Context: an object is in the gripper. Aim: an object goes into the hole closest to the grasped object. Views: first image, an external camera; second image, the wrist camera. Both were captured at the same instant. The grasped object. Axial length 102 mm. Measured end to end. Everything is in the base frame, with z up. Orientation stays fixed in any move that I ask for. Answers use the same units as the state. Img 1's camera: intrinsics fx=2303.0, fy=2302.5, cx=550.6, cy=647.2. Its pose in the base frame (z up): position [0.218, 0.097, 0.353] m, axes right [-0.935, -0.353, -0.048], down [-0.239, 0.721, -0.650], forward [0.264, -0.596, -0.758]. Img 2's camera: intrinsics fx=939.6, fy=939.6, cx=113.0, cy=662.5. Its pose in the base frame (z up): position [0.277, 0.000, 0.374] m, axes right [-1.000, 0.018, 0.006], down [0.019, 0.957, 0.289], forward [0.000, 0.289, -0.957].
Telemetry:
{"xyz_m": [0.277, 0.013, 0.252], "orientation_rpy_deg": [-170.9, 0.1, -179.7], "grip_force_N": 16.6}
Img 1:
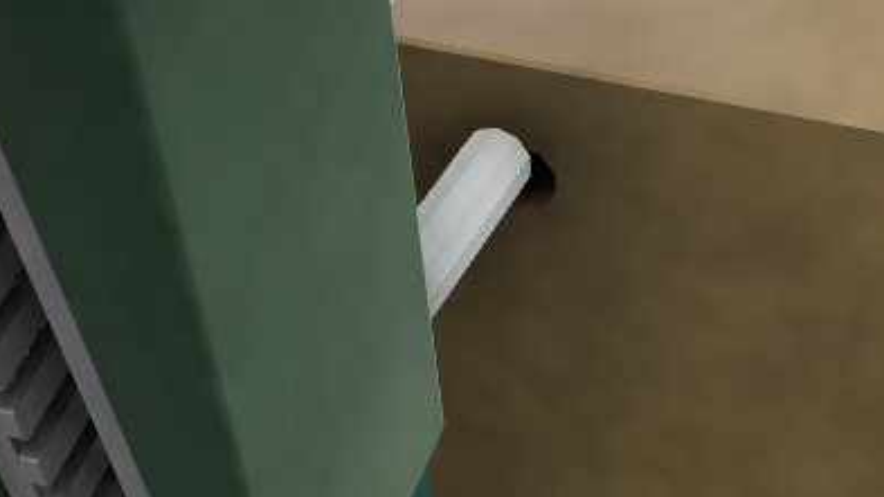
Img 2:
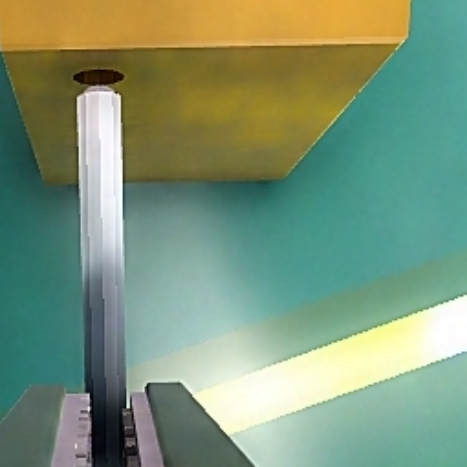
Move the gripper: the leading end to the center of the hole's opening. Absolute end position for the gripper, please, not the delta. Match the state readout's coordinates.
[0.277, 0.010, 0.248]
